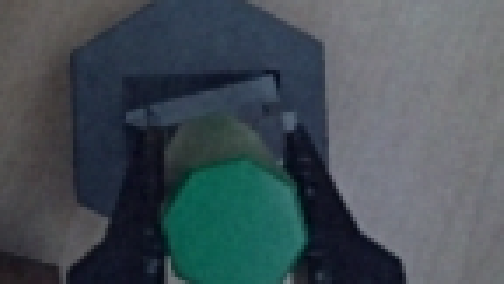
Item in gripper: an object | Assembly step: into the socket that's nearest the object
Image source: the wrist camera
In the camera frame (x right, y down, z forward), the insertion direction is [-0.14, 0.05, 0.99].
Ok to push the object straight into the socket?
Not yet. Swing the object's rear end 7.5° to the right and 3.1° toward the top of the picture, pivoting on its leading end. Twist it 12.0° clockwise, as seen from its rear end. Move the object 3.7 mm toward the top of the picture. Then slide it straight in.
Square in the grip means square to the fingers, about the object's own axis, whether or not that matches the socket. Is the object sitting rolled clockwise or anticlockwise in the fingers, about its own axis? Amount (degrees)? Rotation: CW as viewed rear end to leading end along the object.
Anticlockwise, 12.9°
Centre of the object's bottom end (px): (208, 135)
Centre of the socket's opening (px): (203, 121)
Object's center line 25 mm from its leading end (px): (212, 148)
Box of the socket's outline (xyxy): [122, 69, 283, 174]
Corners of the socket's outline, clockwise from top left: (122, 76), (279, 69), (283, 165), (126, 174)
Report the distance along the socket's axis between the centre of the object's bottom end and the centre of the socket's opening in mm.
Hard to tell from nearly end-on: roughly 0 to 15 mm. A side view would settle it.
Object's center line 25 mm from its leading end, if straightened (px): (226, 142)
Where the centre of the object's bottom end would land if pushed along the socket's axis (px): (205, 134)
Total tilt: 8.1°
